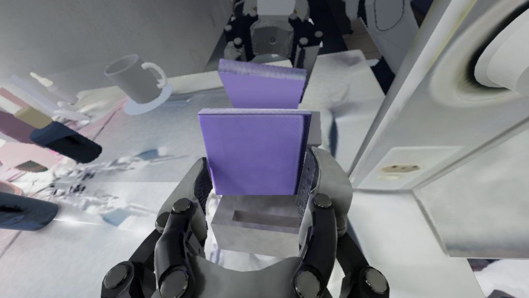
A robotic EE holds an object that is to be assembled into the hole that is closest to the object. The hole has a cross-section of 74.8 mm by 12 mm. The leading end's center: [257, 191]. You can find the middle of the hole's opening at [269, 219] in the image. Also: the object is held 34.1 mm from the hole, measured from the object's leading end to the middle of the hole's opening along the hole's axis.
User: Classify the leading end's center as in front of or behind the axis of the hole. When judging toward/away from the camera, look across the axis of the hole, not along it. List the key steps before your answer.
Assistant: Leading end at [257, 191], hole at [269, 219]
Gap along the axis ≈ 34.1 mm
Pushed straight in, it lands at [258, 212]
Its miss has a component of 6.6 px away from the viewer
Scale that way ≈ 0.9 px/mm
Offset = 6.6 / 0.9 = 7.3 mm
Final answer: Behind

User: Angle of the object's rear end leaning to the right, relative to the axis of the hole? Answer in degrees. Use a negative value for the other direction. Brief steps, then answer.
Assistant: Leading end at [257, 191]
50 mm back along its center line: [256, 146]
If it were straight, that would be at [255, 146]
The difference has a component of 0.8 px to the right
At about 1.34 px/mm, that's 0.8 / 1.34 = 0.6 mm
Its rear end leans asin(0.6 / 50) = 1° that way, so its leading end points to the left
Final answer: 1

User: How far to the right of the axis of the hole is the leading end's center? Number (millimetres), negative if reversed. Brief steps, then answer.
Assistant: Leading end at [257, 191], hole at [269, 219]
Gap along the axis ≈ 34.1 mm
Pushed straight in, it lands at [258, 212]
Its miss has a component of 11.1 px to the left
Scale that way ≈ 0.97 px/mm
Offset = 11.1 / 0.97 = 11.4 mm
Final answer: -11.4

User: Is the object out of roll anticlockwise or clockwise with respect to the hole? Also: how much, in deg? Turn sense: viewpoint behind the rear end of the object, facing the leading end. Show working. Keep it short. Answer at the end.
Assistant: Across its leading end, its midline runs from [217, 191] to [297, 191]
Matched to the hole, that would run from [218, 187] to [297, 195]
So it's rolled about 7° anticlockwise
Final answer: 7° anticlockwise

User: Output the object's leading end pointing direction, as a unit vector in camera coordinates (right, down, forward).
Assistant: [-0.01, 0.81, 0.58]

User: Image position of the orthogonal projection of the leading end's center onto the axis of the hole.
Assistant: [270, 197]
